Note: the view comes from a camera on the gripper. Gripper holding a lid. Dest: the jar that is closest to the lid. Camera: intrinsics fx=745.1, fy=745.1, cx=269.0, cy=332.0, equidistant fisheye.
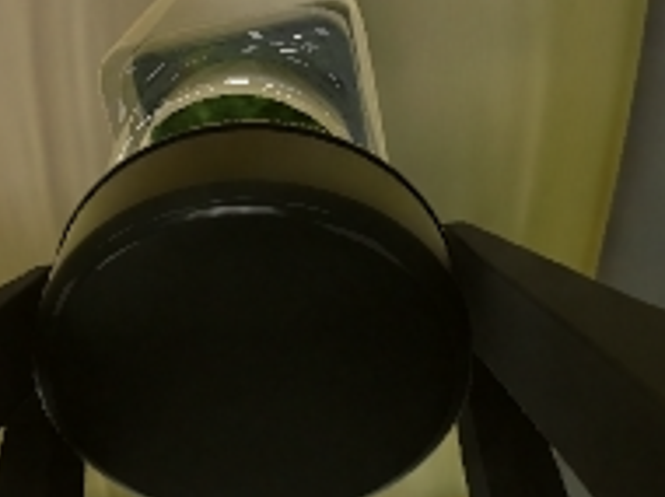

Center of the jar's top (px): [239, 209]
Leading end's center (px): [254, 308]
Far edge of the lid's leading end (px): [231, 445]
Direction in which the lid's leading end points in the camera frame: [0.00, -0.63, 0.78]
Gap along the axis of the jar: 23.1 mm
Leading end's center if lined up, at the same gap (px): [221, 307]
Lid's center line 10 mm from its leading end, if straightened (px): [247, 367]
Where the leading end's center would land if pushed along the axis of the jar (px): [265, 209]
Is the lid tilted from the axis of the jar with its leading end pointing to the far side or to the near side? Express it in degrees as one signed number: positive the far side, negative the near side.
-2
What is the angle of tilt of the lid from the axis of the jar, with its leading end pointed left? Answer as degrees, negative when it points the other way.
3
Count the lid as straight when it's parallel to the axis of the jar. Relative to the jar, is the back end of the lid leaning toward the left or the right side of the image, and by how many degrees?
Toward the right side, 3 degrees
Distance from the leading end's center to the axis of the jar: 3.6 mm
